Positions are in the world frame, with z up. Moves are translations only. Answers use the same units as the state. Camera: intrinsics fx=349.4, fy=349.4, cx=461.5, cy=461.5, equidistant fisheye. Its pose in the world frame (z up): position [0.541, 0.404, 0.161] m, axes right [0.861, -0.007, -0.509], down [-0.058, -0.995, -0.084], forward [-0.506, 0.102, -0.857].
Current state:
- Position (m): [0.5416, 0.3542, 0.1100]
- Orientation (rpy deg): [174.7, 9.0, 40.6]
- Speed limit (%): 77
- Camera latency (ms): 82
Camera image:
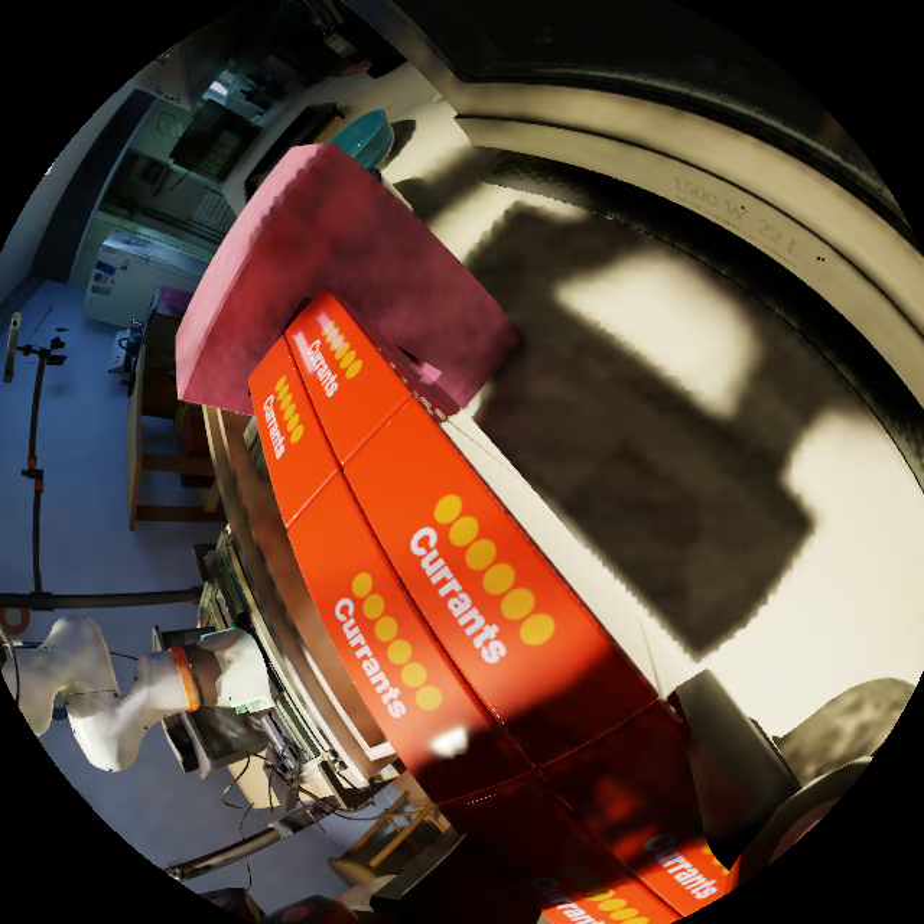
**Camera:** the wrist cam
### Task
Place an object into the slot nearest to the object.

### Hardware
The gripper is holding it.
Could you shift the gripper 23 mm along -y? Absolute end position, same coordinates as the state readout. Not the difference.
[0.5416, 0.3312, 0.1100]

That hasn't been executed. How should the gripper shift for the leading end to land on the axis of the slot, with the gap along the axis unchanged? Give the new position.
[0.5399, 0.3526, 0.1053]
